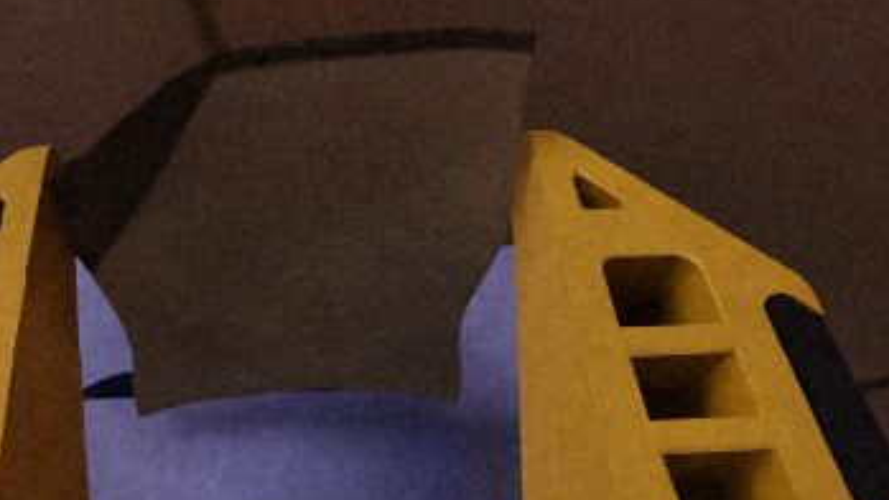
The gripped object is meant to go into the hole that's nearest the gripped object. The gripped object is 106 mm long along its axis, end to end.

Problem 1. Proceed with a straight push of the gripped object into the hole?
Not yet. Move the gripped object 10.2 mm left and 6.3 mm away from the camera. Then slide it straight in.

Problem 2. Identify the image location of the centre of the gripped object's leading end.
(298, 399)

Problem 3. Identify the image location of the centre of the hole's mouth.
(242, 376)

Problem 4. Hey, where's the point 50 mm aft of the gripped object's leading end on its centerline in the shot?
(301, 277)

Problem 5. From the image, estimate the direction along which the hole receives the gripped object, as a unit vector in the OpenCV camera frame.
[-0.04, 0.57, 0.82]

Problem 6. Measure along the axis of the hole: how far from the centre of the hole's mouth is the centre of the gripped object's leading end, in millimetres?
5.5 mm

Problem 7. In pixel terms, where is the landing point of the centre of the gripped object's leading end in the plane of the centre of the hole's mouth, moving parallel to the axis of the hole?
(297, 409)

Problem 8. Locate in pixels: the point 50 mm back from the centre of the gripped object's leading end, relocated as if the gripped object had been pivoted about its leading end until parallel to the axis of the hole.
(306, 276)
